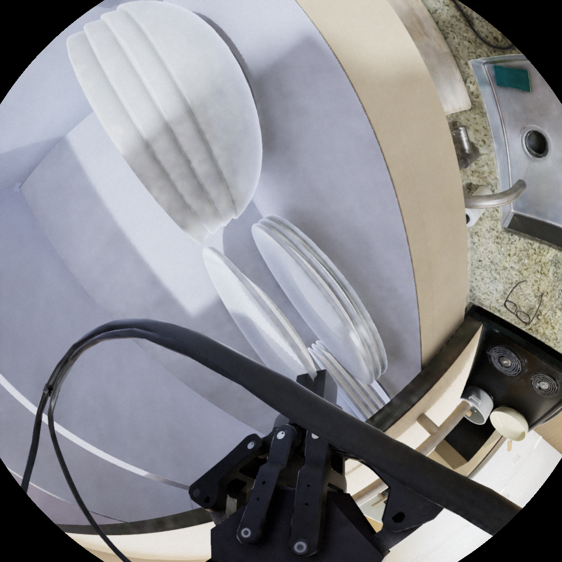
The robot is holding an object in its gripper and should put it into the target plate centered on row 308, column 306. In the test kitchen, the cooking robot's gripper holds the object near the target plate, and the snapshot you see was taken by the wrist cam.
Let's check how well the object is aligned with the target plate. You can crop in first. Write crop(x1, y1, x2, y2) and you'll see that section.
crop(70, 120, 380, 430)
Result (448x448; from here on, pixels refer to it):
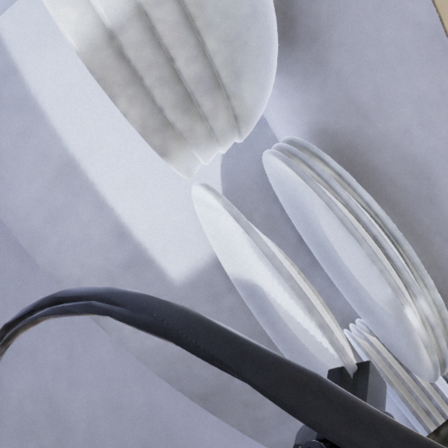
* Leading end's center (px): (296, 304)
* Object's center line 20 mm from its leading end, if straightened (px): (274, 319)
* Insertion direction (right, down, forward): [0.81, -0.58, 0.11]
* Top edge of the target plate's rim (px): (266, 171)
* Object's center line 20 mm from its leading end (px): (274, 320)
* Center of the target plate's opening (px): (342, 272)
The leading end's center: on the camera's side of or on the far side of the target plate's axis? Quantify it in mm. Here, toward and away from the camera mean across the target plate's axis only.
Can't tell exactly from this view: probably between 27 mm to the camera's side and 2 mm to the camera's side. I'd look again from closer, or from another side.
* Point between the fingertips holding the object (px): (358, 377)
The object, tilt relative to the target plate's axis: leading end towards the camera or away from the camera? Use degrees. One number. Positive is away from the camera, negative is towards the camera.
14.0
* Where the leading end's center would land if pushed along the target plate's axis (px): (343, 270)
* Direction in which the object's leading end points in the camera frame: [0.78, -0.52, 0.34]
